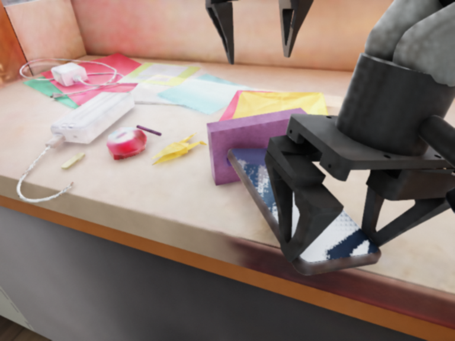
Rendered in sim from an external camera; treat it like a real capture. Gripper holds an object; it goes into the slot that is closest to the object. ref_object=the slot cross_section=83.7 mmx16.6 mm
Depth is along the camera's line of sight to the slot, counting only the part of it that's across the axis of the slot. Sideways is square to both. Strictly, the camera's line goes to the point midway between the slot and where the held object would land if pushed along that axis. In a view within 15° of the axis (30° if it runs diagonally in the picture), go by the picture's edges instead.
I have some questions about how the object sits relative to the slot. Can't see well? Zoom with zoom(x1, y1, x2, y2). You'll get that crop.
zoom(170, 110, 360, 300)
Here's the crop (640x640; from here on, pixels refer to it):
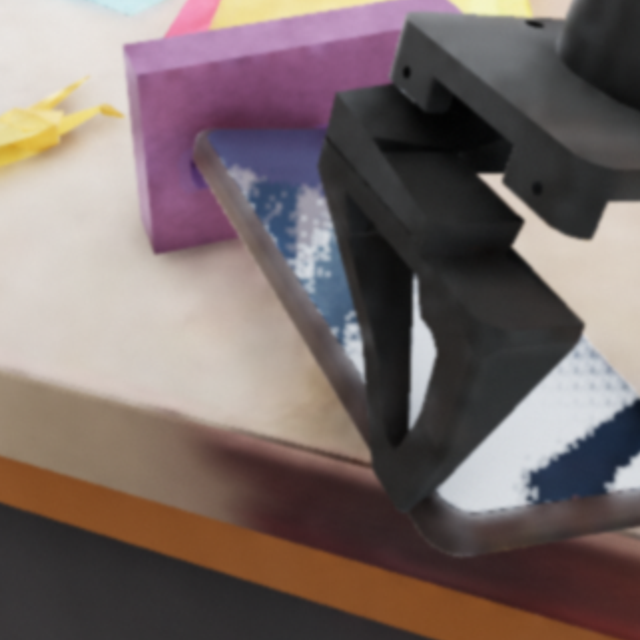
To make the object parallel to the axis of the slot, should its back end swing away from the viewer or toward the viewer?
toward
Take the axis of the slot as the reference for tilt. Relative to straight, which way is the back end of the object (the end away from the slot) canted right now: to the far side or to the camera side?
Far side
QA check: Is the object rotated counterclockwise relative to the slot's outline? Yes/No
No
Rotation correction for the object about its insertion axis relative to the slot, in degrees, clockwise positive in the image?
-14.0
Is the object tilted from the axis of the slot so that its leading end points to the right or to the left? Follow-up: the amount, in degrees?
left, 2.5°
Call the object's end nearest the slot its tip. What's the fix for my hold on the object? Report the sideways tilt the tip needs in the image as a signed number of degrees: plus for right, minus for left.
2.5°
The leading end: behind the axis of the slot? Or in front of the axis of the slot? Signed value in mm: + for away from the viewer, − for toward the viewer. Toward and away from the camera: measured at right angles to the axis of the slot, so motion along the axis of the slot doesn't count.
-11
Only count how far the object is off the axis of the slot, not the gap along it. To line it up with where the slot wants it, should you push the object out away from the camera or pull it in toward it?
Push out
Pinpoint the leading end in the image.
(292, 138)
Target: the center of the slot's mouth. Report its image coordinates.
(305, 149)
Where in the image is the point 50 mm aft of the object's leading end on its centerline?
(354, 219)
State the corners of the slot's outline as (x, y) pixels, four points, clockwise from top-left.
(189, 150), (416, 108), (413, 147), (192, 190)
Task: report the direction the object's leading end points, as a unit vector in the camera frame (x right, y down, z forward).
[-0.32, -0.55, 0.77]
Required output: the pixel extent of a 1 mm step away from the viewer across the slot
2.3
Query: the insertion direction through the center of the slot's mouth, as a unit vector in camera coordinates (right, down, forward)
[-0.25, -0.54, 0.80]
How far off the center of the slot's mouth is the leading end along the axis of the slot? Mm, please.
5 mm
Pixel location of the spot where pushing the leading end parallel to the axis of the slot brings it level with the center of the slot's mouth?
(287, 131)
